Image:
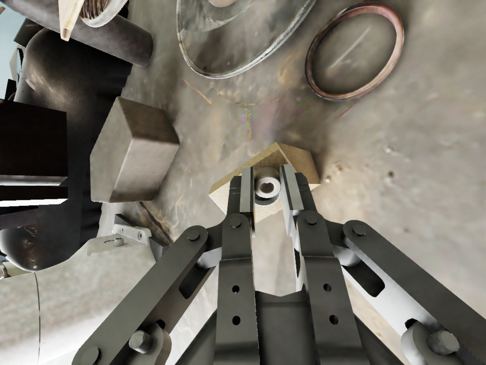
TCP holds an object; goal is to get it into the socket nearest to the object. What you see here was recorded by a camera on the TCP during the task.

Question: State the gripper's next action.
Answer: Tilt the object's tail end 10° to the near side, pivoting on its leading end. Shift the object 2.5 mm left and 11.8 mm to the far side. Then push it straight in.
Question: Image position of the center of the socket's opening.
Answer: [263, 191]
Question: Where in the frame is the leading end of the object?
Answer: [266, 177]
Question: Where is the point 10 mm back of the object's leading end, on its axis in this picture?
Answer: [267, 187]
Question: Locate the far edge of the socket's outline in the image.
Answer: [264, 205]
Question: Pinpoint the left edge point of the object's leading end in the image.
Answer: [253, 178]
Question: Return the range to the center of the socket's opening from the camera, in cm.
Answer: 14.8 cm
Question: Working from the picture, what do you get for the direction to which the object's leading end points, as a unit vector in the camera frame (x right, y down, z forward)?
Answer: [0.03, -0.59, 0.81]
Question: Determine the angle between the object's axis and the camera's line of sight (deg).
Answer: 35
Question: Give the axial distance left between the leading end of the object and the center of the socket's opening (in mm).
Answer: 2.9
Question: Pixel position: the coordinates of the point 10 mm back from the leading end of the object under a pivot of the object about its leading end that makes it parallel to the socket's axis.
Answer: [267, 184]
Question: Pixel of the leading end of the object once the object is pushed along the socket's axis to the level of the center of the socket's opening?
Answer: [266, 176]
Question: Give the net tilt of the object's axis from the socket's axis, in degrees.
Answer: 10
